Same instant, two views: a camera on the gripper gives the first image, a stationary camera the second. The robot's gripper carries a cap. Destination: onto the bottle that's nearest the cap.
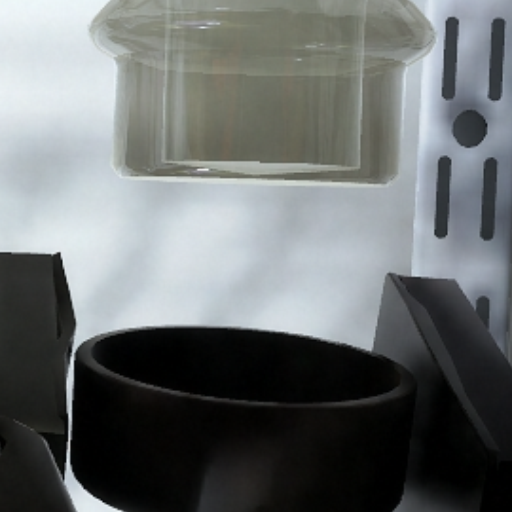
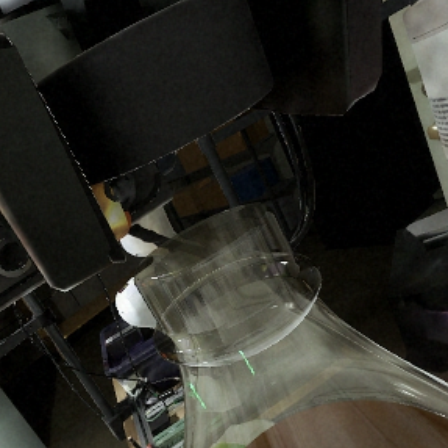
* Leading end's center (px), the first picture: (244, 362)
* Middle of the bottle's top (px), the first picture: (253, 182)
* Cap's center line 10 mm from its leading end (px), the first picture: (235, 469)
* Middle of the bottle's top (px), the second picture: (197, 238)
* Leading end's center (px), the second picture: (165, 134)
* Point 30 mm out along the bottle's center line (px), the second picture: (98, 47)
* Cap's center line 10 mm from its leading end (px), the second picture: (130, 58)
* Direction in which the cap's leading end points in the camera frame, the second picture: [0.42, 0.81, 0.42]
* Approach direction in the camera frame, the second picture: [0.47, 0.84, 0.28]
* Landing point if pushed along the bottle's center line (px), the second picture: (216, 236)
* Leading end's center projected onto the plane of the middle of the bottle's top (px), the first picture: (252, 183)

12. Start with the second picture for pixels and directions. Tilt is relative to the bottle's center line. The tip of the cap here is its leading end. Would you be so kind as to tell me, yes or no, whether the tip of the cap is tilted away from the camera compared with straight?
Yes

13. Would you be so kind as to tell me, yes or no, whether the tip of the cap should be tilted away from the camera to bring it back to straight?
No

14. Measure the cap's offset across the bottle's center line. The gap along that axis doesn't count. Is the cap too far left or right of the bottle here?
right

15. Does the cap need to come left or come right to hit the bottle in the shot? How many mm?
Left, 2.6 mm

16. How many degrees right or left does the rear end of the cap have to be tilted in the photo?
2.3° left.

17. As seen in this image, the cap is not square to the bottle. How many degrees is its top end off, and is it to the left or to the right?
2.3 degrees, to the right

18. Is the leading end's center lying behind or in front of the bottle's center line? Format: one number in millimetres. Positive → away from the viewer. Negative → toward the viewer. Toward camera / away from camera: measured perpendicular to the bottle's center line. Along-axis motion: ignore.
-4.4
